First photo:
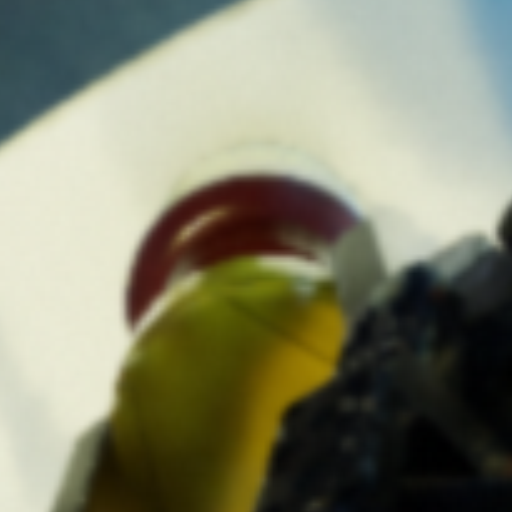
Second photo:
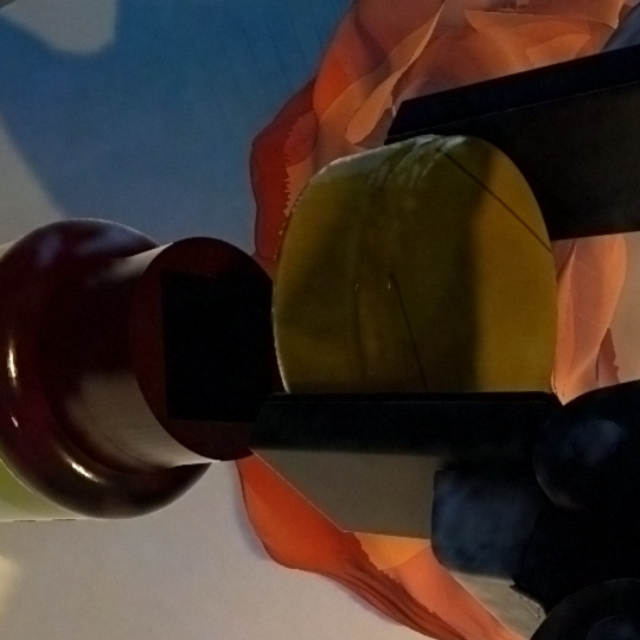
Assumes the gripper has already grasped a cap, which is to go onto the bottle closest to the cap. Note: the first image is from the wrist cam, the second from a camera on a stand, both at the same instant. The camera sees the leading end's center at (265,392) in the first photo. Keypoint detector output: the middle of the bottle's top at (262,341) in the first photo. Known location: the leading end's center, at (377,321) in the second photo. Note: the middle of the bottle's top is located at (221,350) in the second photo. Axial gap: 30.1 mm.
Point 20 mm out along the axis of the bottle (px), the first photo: (262,372)
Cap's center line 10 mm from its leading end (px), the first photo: (268,419)
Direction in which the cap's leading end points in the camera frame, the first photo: [-0.05, -0.01, 1.00]
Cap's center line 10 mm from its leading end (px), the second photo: (443,316)
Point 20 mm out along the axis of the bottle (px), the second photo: (318,331)
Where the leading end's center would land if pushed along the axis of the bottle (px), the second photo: (223,352)
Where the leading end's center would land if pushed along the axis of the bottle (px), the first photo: (264,343)

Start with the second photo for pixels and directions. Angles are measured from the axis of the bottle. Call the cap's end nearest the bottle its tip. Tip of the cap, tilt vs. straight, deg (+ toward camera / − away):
2°

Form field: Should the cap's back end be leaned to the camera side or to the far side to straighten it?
The back end should be leaned 2° to the camera side.

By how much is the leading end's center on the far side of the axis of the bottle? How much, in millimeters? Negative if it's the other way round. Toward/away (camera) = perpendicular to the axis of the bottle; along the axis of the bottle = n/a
0.5

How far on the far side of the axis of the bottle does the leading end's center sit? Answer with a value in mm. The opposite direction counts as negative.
0.5

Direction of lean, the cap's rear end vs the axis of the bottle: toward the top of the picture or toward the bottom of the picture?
Down

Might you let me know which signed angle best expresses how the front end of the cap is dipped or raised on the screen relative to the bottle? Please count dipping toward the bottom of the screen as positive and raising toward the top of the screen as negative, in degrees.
-5°
